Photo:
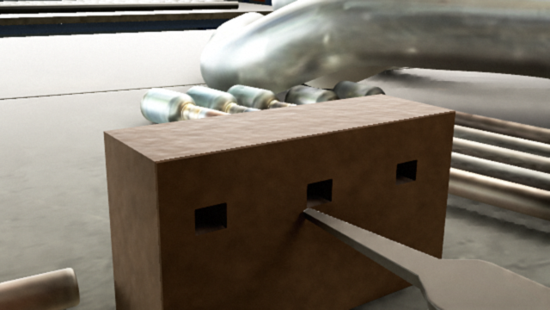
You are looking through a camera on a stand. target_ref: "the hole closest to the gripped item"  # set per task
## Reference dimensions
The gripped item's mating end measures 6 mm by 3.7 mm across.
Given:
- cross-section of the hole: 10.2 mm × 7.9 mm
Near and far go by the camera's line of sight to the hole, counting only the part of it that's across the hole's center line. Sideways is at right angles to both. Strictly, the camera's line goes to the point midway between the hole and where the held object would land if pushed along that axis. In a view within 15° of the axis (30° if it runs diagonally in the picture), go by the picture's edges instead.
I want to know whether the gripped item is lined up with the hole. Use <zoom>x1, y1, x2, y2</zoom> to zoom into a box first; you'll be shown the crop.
<zoom>250, 170, 360, 280</zoom>
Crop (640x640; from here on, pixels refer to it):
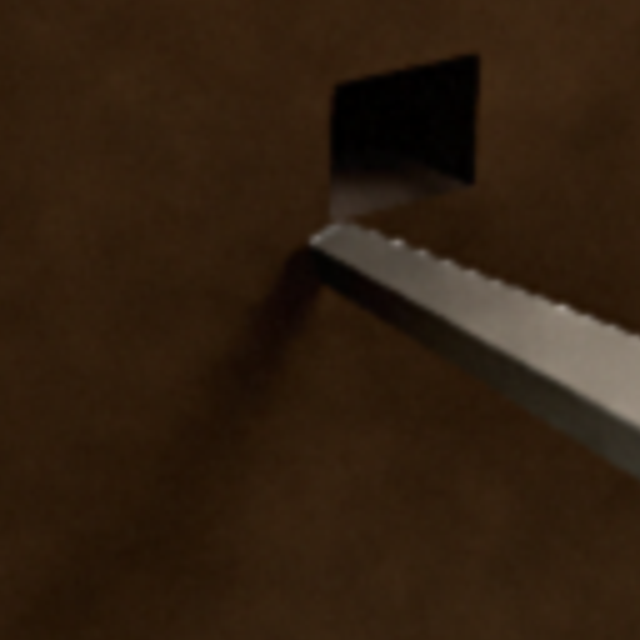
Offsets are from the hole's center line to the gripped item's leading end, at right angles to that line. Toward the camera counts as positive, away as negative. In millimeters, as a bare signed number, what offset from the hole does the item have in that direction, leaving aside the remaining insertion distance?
2.4
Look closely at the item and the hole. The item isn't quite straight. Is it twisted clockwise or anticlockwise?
anticlockwise
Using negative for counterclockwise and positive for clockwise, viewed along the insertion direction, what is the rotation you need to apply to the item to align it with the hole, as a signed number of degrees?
+17°
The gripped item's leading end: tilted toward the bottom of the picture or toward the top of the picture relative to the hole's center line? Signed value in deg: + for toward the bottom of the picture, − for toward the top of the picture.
0
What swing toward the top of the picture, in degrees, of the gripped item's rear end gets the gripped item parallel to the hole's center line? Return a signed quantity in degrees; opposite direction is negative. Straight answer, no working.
0
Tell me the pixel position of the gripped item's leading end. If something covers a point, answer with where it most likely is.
(324, 248)
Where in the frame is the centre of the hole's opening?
(405, 136)
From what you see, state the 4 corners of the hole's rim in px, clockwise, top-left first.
(332, 85), (479, 52), (474, 186), (329, 222)
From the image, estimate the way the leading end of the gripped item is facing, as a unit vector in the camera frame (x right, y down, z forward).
[-0.58, -0.23, 0.78]
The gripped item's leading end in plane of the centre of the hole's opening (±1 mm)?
Yes
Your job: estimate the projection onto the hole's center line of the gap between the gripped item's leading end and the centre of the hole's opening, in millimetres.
0.6 mm
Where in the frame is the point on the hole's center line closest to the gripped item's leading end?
(411, 139)
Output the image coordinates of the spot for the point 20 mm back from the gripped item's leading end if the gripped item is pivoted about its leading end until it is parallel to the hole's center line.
(571, 373)
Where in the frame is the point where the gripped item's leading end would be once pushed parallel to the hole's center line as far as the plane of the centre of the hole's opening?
(318, 244)
